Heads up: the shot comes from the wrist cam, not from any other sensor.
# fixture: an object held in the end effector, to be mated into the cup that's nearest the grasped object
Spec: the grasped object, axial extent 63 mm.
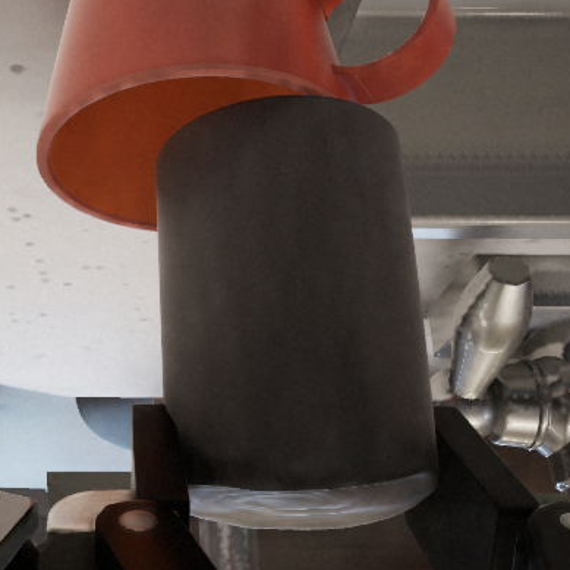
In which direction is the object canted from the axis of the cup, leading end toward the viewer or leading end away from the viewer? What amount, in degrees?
1° toward
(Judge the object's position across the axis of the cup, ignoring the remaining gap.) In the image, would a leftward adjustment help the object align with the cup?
Yes
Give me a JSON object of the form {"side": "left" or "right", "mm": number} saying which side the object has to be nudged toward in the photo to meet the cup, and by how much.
{"side": "left", "mm": 14.1}
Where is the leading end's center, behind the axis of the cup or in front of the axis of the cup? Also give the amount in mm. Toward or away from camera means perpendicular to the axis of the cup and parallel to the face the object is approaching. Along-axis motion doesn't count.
0.5 mm in front
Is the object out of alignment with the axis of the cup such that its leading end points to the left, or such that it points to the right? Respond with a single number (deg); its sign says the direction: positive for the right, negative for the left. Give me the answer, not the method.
-1
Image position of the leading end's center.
(275,159)
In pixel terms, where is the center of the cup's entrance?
(196,164)
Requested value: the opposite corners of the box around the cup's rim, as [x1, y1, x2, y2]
[48, 79, 348, 228]
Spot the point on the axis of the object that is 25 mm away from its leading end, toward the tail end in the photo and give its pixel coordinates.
(286,288)
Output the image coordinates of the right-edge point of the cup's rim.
(349,153)
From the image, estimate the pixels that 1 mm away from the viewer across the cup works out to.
2.8
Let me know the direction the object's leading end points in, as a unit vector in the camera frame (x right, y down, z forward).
[-0.01, -0.93, 0.38]
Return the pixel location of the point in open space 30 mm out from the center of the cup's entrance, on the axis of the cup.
(202,318)
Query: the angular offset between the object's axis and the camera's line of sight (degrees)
61
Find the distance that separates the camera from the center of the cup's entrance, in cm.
18.3 cm
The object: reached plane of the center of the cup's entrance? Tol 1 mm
yes
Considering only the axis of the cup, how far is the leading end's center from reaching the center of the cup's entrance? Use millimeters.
0.5 mm
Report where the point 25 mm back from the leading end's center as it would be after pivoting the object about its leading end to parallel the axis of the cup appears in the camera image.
(285,288)
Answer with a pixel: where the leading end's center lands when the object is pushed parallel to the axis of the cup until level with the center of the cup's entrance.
(275,157)
